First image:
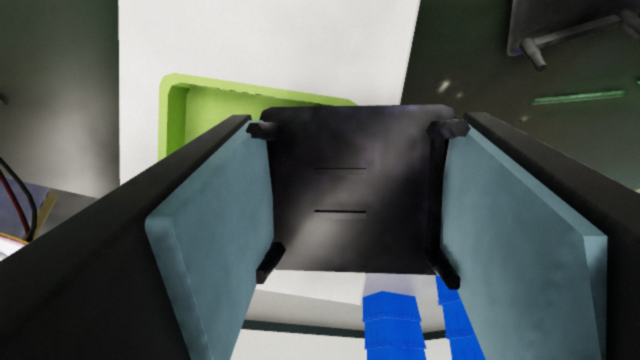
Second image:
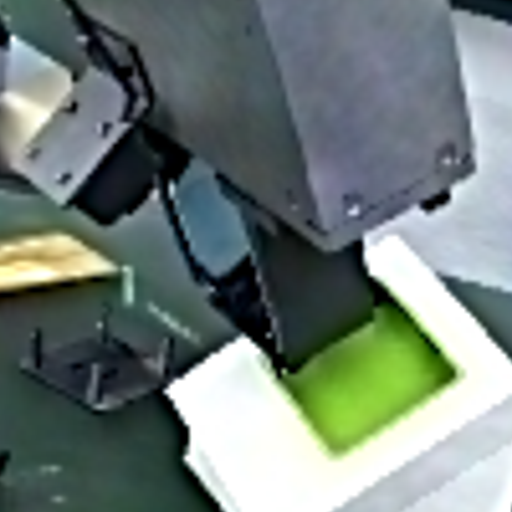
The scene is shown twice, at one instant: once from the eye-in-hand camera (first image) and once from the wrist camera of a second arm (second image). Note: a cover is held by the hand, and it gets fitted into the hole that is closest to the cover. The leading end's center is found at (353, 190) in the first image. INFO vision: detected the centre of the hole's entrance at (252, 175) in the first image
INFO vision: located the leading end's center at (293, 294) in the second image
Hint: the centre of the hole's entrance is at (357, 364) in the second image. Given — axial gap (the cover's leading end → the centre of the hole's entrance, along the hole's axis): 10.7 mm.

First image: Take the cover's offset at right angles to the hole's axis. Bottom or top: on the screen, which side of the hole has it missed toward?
bottom
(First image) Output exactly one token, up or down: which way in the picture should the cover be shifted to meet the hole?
up
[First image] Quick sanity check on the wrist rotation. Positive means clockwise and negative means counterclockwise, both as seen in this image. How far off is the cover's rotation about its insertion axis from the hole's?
-9.1°
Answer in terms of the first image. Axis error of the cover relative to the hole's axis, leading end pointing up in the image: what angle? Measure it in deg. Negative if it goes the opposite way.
-4.8
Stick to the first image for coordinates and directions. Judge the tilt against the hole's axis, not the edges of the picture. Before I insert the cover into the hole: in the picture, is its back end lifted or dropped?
Lifted
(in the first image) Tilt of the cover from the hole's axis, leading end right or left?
right
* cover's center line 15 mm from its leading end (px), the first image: (353, 203)
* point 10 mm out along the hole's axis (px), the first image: (242, 183)
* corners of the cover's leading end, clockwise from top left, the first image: (260, 108), (452, 104), (444, 270), (266, 265)
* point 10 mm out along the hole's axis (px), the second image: (344, 344)
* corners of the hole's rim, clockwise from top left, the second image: (260, 355), (377, 277), (461, 376), (334, 459)
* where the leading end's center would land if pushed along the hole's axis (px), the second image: (308, 316)
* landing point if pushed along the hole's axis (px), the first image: (350, 180)
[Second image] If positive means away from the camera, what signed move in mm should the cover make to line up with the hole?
-26.9 mm
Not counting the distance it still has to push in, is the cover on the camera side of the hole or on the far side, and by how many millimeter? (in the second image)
On the far side, 26.9 mm.
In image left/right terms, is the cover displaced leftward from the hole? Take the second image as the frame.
Yes
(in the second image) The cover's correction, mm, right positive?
4.5 mm
